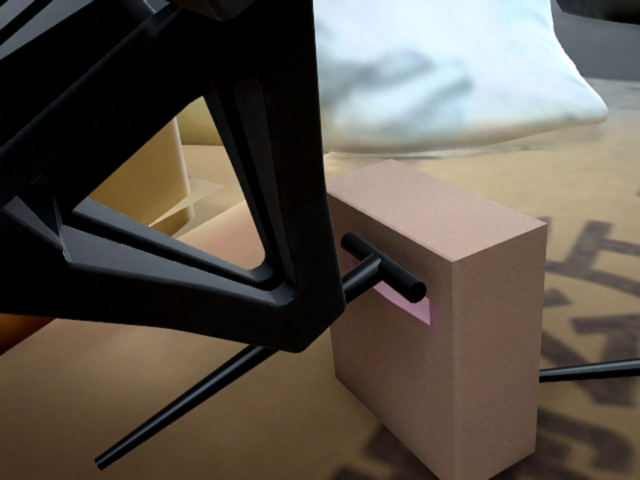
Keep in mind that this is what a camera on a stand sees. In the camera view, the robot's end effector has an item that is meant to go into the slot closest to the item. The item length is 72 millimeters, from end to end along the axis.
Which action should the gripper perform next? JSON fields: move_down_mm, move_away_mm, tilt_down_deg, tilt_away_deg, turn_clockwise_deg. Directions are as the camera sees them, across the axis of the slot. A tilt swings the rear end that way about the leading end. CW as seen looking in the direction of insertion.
{"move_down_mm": 5.2, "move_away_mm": 7.9, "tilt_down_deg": -14, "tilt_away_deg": -14, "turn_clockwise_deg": 0}
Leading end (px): [389, 258]
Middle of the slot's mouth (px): [387, 284]
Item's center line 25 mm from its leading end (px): [295, 325]
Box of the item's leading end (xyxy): [354, 228, 429, 293]
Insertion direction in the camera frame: [0.86, -0.30, 0.41]
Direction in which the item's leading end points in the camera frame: [0.81, -0.55, 0.20]
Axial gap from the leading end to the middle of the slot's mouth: 1.7 mm
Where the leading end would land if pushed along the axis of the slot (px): [395, 256]
